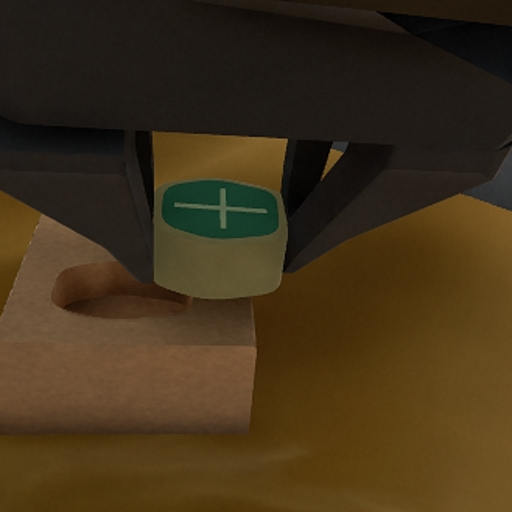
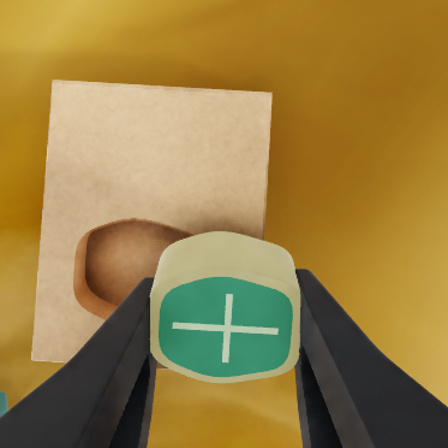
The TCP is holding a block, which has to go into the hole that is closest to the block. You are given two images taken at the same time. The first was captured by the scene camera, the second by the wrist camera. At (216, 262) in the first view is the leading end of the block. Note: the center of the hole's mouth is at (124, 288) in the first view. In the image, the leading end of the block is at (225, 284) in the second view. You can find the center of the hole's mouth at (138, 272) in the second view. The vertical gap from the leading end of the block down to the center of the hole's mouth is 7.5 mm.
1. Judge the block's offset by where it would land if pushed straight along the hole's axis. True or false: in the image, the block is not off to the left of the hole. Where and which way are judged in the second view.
True
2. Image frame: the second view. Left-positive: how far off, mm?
-19.8 mm
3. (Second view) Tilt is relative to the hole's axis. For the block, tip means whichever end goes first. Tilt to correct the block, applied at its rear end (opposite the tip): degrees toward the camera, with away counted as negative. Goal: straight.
11°
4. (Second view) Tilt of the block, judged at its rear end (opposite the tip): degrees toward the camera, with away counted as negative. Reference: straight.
-11°
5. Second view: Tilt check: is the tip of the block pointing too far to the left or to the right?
left
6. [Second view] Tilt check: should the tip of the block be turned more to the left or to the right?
right
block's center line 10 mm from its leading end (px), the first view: (219, 229)
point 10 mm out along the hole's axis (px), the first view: (124, 251)
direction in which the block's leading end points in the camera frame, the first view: [-0.20, 0.73, 0.65]
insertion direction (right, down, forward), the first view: [-0.15, 0.85, 0.50]
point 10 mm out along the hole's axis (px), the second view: (130, 286)
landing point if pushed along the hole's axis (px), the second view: (225, 274)
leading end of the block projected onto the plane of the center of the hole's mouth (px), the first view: (214, 289)
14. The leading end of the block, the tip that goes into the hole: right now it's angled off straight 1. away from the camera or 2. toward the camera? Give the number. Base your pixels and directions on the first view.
1
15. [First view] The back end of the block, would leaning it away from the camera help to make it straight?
Yes
